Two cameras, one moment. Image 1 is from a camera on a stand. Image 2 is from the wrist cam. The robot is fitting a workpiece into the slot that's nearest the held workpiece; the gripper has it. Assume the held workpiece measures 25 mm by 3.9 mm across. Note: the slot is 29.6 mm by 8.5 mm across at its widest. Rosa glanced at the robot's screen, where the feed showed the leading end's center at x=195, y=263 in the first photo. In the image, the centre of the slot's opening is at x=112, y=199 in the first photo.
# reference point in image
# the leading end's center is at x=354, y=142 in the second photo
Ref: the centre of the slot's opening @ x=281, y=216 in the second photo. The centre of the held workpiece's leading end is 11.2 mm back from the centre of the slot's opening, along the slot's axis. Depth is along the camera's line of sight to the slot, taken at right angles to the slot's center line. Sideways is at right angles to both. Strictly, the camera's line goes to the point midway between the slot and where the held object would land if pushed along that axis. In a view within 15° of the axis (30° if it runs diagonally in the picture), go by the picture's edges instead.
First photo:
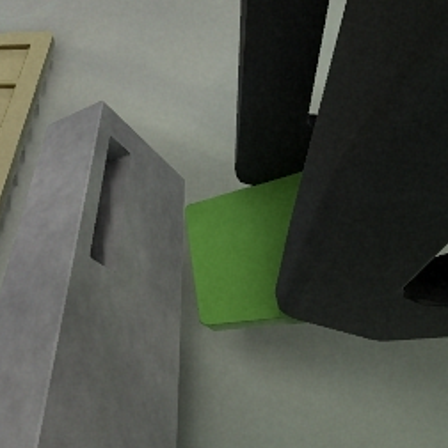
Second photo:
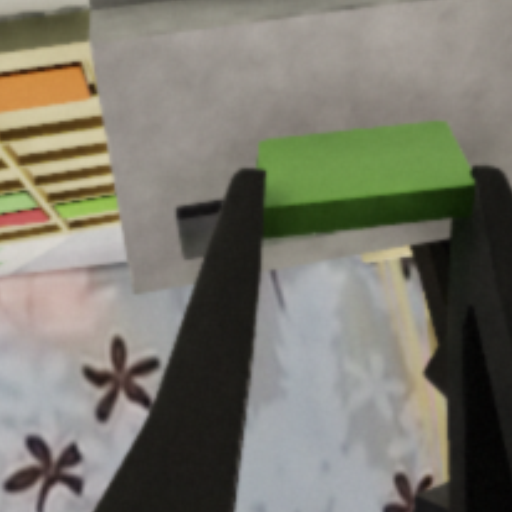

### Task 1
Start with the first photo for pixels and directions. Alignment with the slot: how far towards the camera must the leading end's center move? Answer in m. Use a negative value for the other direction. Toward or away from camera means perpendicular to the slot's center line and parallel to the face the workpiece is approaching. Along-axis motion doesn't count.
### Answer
0.0074

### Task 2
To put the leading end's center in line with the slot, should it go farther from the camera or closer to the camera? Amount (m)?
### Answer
0.0074 m closer

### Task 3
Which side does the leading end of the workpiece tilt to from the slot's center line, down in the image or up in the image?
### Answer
down

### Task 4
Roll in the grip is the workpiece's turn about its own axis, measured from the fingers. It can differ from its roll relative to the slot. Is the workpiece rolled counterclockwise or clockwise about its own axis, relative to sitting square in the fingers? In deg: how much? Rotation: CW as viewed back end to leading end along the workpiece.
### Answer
10° counterclockwise

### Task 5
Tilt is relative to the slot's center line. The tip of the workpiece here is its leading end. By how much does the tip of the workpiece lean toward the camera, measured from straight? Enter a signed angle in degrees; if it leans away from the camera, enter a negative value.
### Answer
6°

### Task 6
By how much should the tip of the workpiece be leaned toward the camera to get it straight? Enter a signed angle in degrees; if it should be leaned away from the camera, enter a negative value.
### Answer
-6°

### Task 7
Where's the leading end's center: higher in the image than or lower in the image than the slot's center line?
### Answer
lower

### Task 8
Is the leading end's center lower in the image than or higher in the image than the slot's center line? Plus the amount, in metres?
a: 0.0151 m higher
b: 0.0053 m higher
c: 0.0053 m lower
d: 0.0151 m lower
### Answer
d
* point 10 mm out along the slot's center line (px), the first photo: x=154, y=189
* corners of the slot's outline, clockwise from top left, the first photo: x=110, y=134, x=131, y=154, x=116, y=273, x=89, y=257
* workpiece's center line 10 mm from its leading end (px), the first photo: x=248, y=252
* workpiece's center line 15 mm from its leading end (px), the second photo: x=362, y=181
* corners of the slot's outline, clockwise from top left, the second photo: x=174, y=207, x=377, y=173, x=382, y=226, x=182, y=260
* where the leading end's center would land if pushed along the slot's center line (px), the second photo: x=336, y=117
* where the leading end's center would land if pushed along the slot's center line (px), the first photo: x=145, y=266
